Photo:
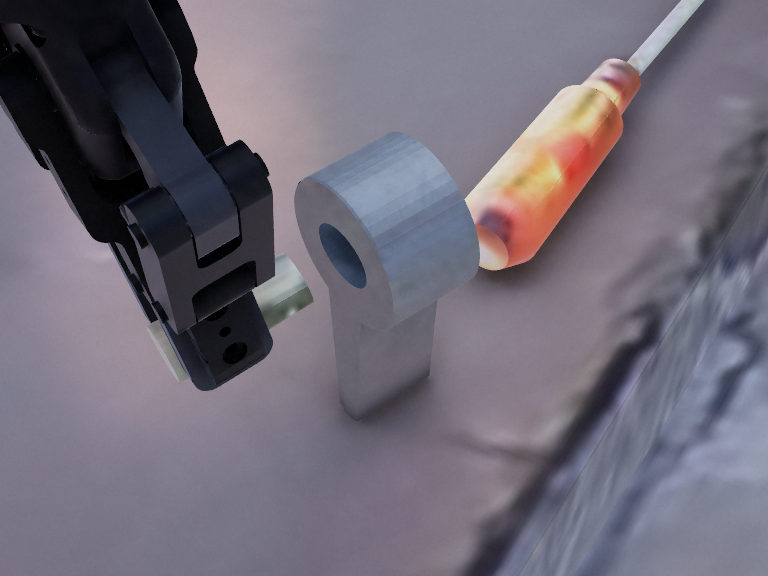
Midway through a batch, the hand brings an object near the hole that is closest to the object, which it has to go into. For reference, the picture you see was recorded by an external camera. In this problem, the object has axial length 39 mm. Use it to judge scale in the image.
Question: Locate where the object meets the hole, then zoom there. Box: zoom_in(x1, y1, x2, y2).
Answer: zoom_in(150, 180, 460, 490)
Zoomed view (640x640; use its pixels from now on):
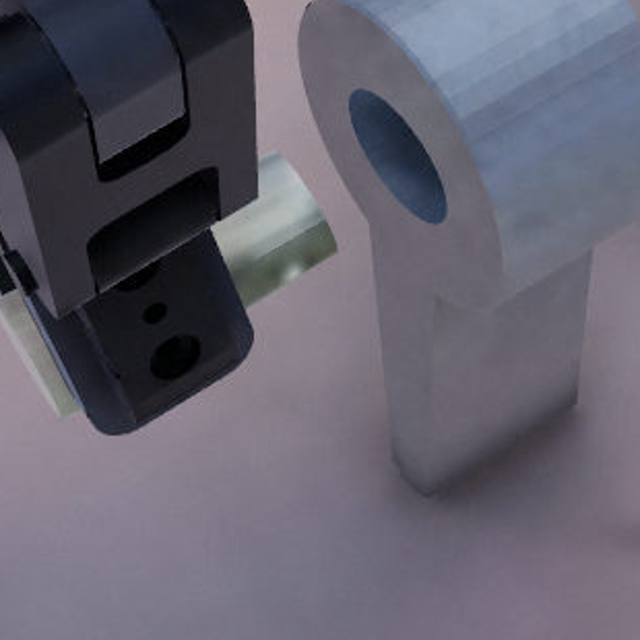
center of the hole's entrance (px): (397, 156)
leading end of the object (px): (305, 202)
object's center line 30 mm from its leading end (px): (92, 323)
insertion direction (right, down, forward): [0.80, -0.47, 0.37]
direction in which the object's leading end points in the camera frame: [0.85, -0.49, 0.21]
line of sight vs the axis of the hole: 69°
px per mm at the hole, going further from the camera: 2.9
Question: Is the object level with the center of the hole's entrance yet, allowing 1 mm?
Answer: no
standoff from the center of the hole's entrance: 14.2 mm
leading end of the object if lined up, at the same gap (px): (304, 209)
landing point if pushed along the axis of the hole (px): (398, 149)
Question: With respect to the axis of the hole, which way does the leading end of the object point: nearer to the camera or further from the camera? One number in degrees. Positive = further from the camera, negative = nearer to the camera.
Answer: -10
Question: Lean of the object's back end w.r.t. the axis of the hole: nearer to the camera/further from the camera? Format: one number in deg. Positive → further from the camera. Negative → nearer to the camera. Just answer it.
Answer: +10
